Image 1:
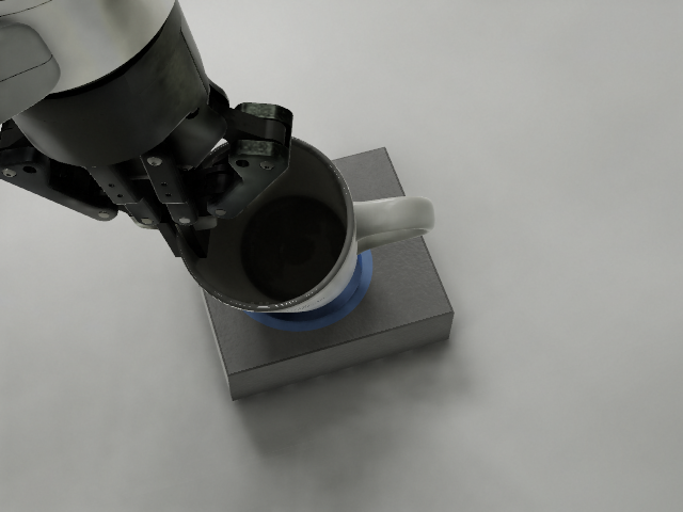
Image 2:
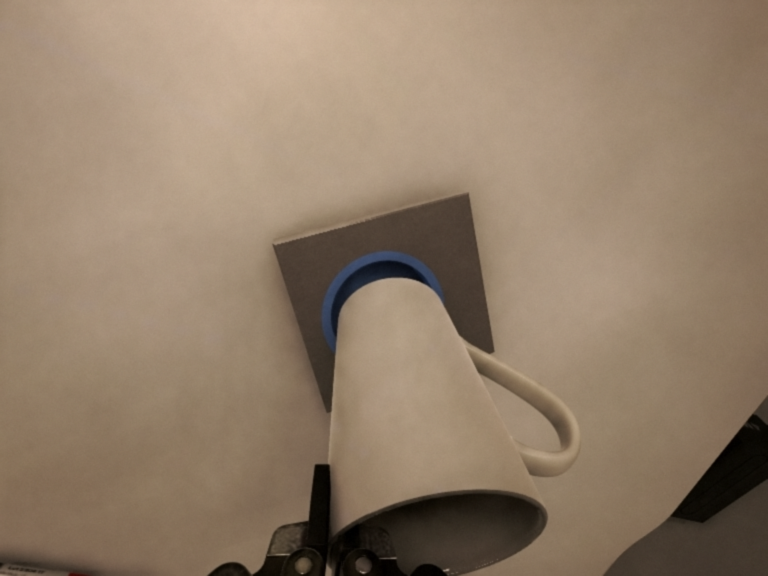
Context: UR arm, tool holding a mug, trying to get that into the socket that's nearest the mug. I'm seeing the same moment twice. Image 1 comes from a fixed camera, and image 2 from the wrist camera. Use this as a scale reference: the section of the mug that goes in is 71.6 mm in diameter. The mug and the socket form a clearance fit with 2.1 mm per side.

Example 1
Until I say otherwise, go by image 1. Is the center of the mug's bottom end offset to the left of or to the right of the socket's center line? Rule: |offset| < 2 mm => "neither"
neither

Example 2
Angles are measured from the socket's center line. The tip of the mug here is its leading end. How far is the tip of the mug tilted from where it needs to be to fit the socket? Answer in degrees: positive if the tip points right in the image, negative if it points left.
+7°

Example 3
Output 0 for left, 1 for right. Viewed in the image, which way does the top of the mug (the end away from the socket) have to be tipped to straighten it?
1

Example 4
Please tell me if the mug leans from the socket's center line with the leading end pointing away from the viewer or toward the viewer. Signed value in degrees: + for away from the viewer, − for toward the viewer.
+24

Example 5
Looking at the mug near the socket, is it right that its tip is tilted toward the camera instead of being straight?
No

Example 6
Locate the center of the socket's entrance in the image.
[298, 264]

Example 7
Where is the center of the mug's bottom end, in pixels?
[297, 251]

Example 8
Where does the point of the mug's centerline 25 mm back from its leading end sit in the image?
[292, 247]

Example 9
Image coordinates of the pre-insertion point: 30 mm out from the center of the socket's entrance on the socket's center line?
[297, 238]

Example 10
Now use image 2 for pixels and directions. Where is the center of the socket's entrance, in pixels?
[385, 314]

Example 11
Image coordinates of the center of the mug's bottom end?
[391, 320]

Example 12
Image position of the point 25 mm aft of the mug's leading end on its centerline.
[397, 348]

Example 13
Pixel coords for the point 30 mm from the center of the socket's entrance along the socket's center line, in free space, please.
[398, 328]

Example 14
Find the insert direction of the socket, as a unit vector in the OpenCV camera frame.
[-0.26, -0.21, 0.94]

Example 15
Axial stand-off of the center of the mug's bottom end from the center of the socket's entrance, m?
0.0148 m

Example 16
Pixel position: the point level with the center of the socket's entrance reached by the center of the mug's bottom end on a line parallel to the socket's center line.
[385, 314]

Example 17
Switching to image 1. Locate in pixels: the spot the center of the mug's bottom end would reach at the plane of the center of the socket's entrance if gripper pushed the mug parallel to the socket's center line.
[298, 264]

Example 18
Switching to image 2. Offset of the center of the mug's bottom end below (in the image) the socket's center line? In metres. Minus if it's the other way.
0.0000
